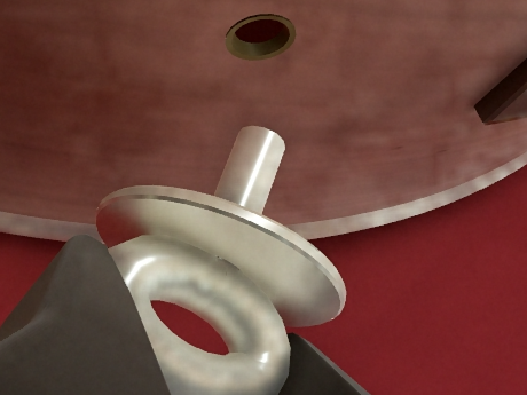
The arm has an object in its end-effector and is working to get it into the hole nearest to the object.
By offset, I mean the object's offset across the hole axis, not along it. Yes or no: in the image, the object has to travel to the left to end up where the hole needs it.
No

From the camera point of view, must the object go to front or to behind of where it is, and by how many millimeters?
To front, 6.5 mm

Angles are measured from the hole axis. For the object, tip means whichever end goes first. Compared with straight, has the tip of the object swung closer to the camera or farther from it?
farther

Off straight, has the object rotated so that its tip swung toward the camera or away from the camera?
Away from the camera

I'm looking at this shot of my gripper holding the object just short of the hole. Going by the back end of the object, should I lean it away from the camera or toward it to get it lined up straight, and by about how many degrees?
Away from the camera, 6°

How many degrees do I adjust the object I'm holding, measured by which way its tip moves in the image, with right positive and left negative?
-24°

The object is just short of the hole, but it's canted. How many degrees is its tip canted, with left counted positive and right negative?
-24°
